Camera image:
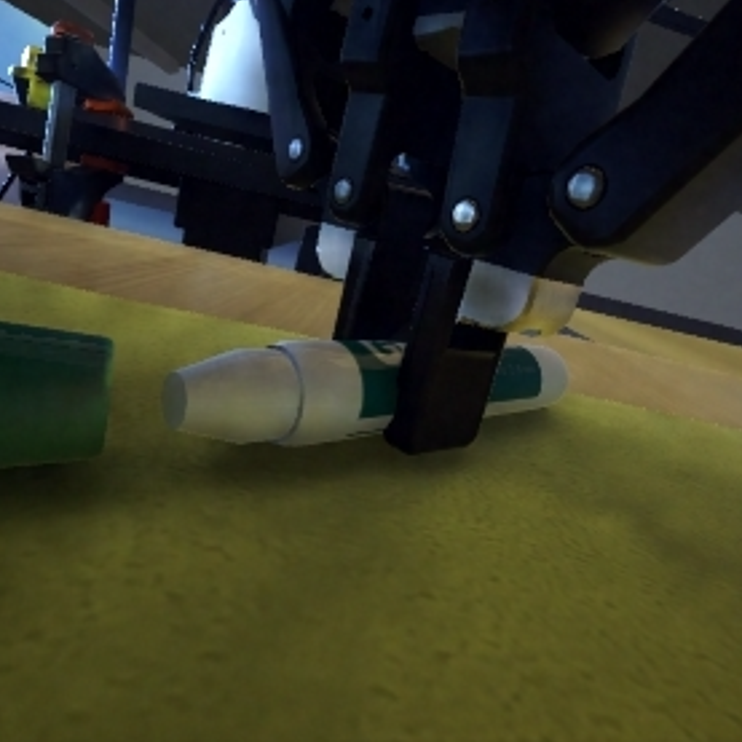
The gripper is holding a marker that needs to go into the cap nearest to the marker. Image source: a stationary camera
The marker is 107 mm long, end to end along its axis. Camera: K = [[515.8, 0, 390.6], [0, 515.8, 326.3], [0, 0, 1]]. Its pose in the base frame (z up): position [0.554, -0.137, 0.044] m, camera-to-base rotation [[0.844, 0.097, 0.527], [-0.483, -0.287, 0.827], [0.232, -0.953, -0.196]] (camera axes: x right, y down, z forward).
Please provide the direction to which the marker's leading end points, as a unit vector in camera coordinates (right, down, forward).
[-0.69, -0.04, -0.72]

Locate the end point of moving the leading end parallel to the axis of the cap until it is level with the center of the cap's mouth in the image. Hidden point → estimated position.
[106, 398]

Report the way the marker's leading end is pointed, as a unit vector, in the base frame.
[-0.97, -0.26, 0.02]

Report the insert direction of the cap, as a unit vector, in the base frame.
[-1.00, 0.00, 0.01]

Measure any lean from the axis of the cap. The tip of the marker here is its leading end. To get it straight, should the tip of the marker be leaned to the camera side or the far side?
Lean it 14° to the far side.

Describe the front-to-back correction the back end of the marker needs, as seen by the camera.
Leaning toward the camera

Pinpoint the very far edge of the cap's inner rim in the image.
[101, 397]

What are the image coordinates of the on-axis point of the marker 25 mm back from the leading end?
[316, 391]

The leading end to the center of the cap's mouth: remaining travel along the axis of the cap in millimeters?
8.2 mm

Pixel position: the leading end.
[173, 400]

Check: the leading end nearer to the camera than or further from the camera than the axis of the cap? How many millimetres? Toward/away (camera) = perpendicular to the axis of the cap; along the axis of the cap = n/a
Can't tell exactly from this view: probably between 6.0 mm nearer and 14.0 mm further. I'd look again from closer, or from another side.

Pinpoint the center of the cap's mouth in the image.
[105, 397]
